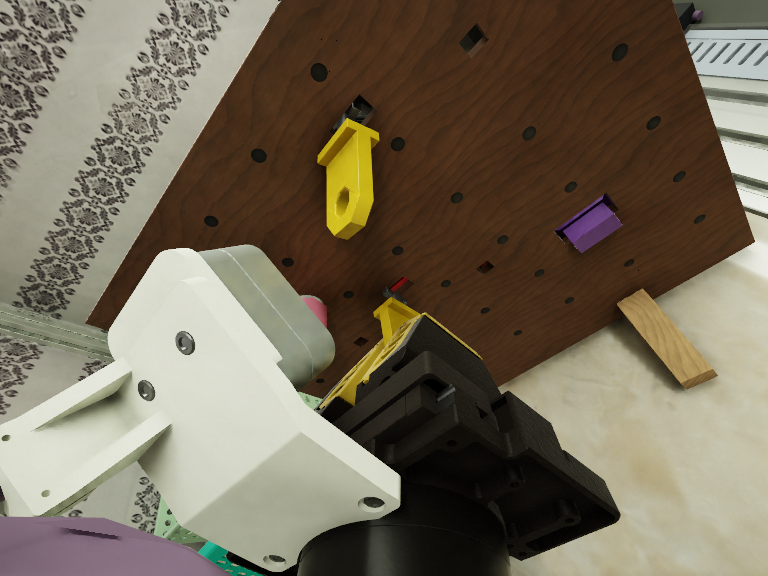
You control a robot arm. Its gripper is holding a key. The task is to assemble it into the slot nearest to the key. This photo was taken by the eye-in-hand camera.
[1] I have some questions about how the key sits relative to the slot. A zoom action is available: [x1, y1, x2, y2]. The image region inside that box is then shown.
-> [350, 250, 450, 350]
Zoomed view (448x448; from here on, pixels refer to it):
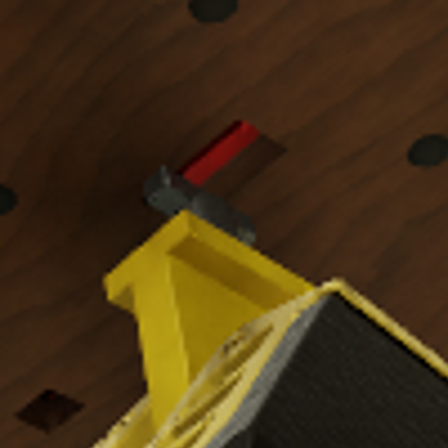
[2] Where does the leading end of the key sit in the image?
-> [198, 200]
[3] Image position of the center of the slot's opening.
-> [213, 175]
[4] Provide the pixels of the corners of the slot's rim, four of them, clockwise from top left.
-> [140, 201], [239, 117], [287, 148], [189, 228]
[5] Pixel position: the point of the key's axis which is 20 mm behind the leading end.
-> [222, 316]
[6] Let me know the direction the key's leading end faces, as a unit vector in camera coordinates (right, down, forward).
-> [-0.12, -0.67, 0.74]
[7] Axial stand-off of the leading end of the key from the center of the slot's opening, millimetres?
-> 4.0 mm
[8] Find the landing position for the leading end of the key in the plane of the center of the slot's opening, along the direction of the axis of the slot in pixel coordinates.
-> [193, 178]
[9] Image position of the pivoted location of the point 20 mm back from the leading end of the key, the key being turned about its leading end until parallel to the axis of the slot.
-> [224, 320]
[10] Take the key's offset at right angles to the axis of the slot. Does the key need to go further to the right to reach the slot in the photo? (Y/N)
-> Y
